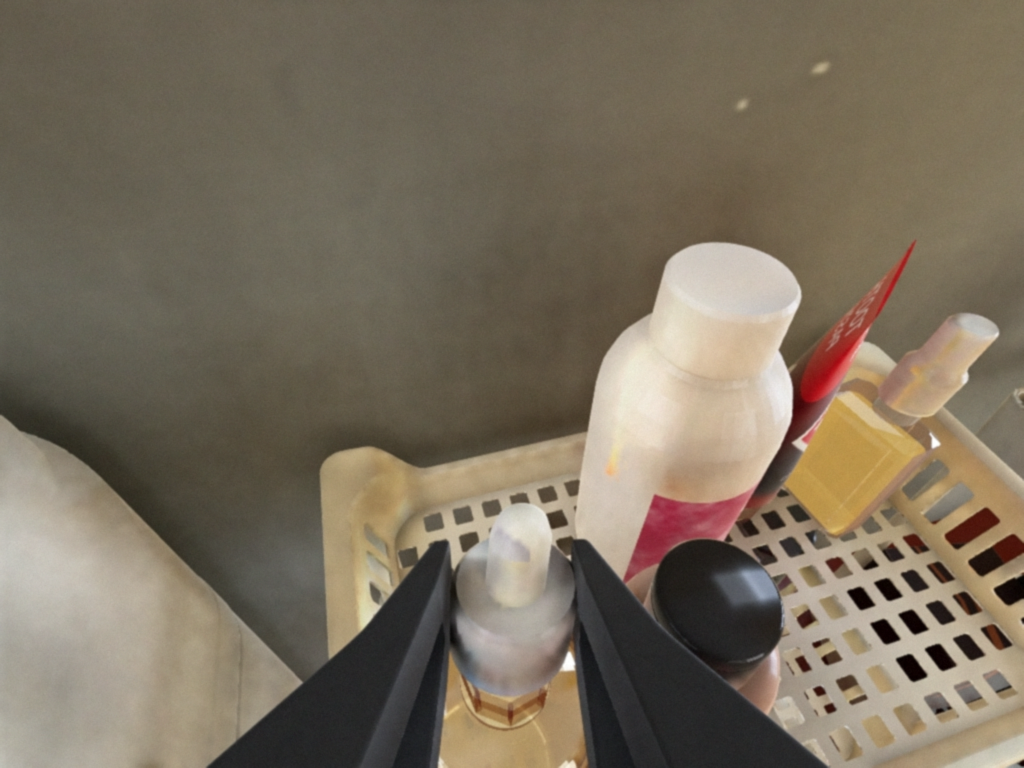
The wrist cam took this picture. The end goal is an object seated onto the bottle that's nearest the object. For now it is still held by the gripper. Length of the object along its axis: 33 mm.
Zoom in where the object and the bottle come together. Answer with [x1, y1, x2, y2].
[360, 468, 660, 768]
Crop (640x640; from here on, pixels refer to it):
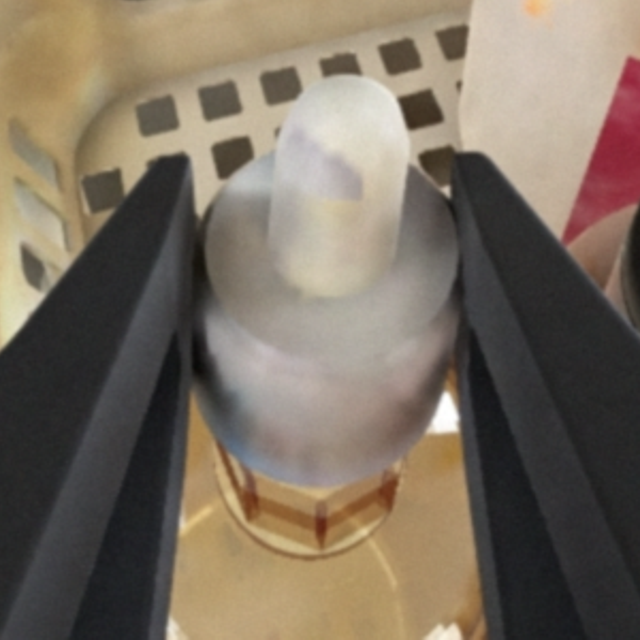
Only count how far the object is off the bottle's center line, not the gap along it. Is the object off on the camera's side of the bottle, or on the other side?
the other side
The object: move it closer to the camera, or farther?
Closer
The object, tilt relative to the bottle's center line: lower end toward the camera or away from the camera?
Toward
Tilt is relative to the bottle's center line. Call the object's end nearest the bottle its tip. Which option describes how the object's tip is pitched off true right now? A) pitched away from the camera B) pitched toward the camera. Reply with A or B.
B
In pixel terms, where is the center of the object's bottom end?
x=318, y=351
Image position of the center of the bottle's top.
x=313, y=397
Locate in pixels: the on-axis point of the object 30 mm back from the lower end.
x=319, y=143
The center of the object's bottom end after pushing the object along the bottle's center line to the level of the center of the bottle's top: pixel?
x=318, y=363
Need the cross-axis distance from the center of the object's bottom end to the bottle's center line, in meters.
0.0031 m
